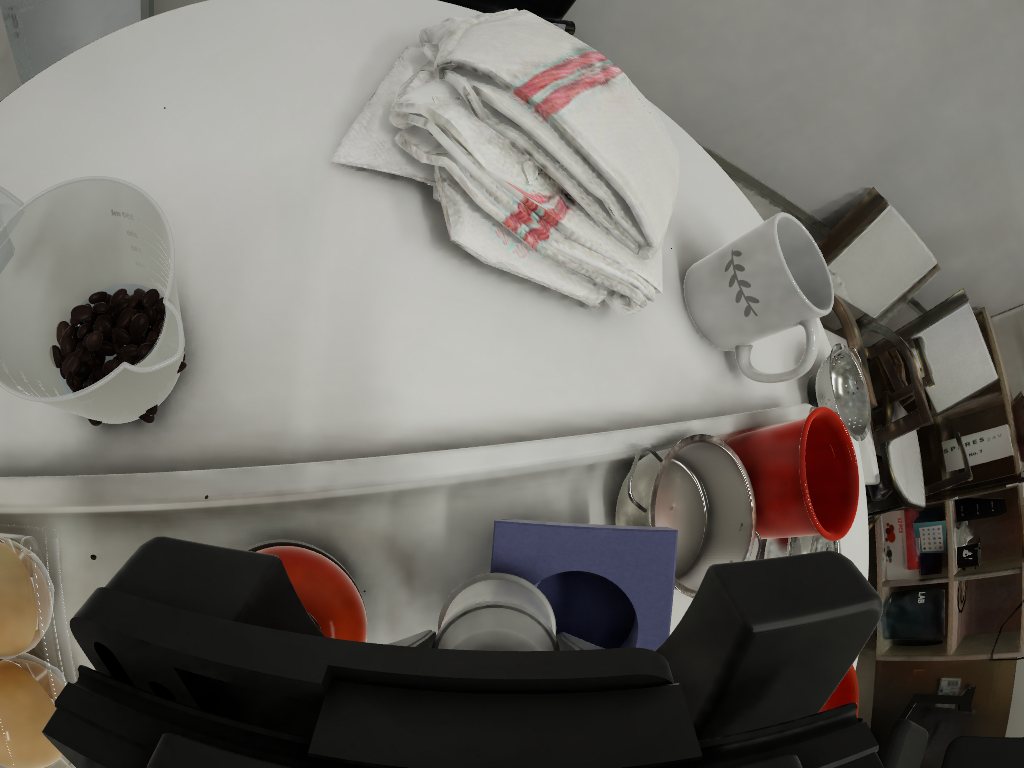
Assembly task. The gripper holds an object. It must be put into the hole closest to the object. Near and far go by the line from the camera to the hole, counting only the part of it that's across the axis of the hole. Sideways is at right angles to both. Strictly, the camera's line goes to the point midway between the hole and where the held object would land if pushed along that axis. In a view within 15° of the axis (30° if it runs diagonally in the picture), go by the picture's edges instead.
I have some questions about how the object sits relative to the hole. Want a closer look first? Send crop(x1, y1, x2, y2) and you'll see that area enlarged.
crop(270, 278, 760, 768)
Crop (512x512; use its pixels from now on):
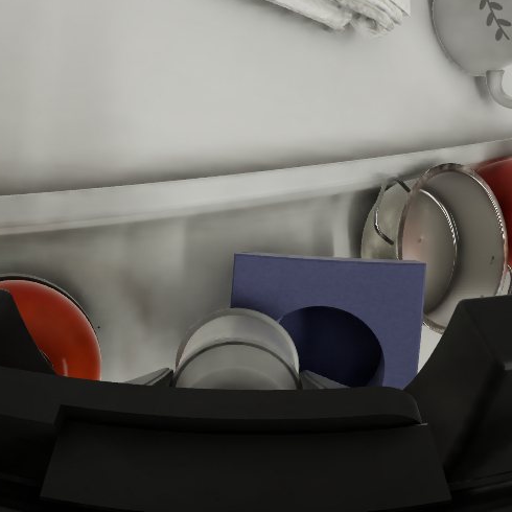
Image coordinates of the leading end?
(237,366)
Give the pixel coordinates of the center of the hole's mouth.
(318,369)
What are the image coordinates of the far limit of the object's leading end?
(203,412)
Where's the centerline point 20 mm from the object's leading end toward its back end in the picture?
(236,378)
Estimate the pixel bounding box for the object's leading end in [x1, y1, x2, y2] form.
[176, 307, 298, 421]
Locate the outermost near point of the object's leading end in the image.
(270,317)
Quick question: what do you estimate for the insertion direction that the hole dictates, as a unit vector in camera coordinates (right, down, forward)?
[0.21, 0.25, 0.94]
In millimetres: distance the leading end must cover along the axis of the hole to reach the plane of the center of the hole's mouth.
Unclear from nearly end-on: roughly 0 to 10 mm. A side view would help.
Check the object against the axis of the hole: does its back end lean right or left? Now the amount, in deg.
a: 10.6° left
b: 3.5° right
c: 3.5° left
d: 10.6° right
d
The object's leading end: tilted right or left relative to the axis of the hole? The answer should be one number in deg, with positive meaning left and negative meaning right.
+10.6
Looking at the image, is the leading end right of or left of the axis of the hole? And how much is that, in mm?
25.9 mm left
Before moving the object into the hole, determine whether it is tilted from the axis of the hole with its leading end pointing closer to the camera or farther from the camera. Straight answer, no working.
Farther
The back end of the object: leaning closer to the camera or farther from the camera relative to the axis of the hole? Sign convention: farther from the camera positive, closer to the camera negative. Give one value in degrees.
-8.5
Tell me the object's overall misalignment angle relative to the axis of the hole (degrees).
13.6
